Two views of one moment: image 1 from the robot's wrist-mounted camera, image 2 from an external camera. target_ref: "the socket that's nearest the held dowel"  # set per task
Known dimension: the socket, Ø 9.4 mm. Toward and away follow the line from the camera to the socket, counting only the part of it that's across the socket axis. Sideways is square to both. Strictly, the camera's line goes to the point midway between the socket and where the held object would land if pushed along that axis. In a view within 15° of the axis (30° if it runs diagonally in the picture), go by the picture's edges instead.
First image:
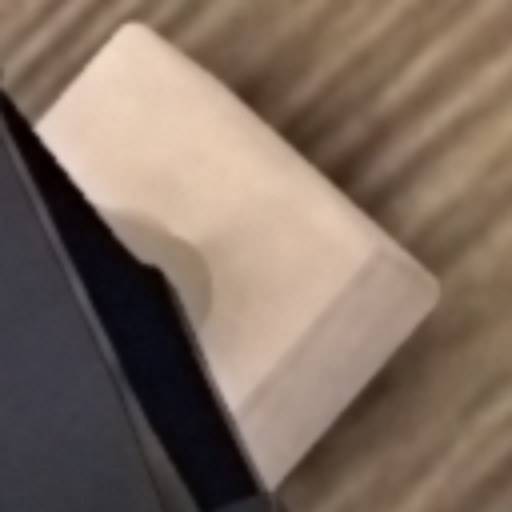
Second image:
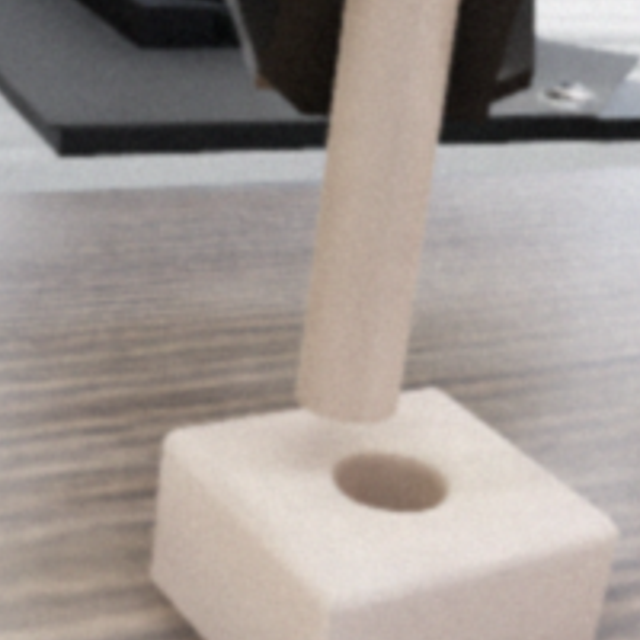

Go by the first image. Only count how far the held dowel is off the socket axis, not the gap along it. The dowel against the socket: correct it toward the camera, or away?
away
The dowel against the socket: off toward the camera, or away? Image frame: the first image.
toward the camera
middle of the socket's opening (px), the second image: (391, 478)
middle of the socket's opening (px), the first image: (116, 275)
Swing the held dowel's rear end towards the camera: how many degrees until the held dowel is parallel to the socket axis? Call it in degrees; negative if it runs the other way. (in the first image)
-3
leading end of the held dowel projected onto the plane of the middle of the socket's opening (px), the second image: (339, 449)
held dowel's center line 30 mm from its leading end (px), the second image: (397, 60)
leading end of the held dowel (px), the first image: (155, 295)
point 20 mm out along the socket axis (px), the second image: (426, 264)
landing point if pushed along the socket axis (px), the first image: (181, 309)
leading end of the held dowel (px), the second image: (346, 403)
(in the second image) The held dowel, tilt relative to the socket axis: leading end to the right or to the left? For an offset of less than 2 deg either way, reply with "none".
none
